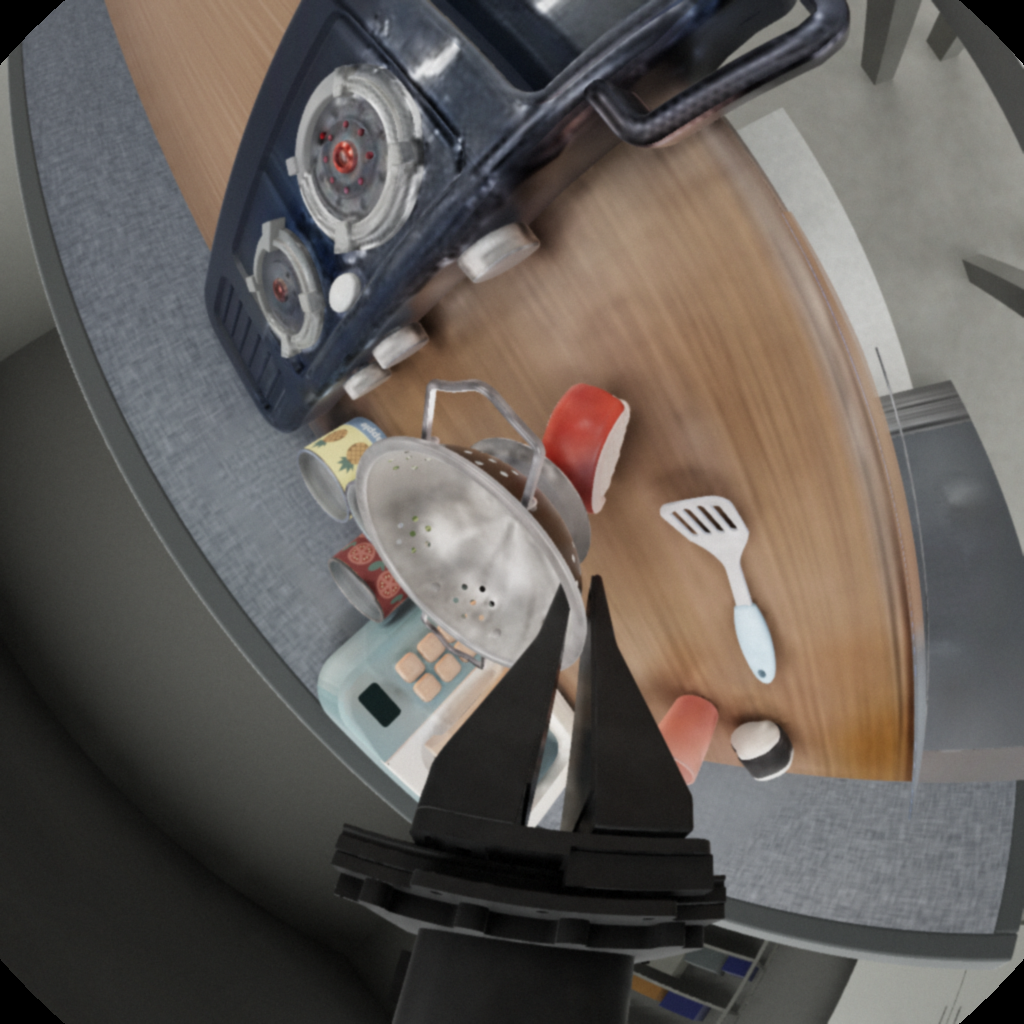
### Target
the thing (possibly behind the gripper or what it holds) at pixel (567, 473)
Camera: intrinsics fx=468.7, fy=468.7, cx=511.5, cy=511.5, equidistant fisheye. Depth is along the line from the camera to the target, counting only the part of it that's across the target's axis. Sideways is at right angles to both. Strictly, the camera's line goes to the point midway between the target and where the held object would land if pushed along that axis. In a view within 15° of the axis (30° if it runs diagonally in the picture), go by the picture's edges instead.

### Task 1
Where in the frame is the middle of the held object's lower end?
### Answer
(521, 509)

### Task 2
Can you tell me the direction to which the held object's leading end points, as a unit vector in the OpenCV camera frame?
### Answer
[0.59, -0.55, 0.59]

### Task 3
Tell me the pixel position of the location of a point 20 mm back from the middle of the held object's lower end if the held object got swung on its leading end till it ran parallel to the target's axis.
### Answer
(488, 540)

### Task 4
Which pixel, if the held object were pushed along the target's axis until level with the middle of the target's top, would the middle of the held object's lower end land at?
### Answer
(557, 474)

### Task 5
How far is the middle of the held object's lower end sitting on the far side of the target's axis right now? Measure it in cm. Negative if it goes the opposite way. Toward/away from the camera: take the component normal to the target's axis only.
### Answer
+0.5

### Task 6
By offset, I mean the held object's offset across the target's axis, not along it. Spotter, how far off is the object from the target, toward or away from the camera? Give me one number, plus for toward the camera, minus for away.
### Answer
-5 mm
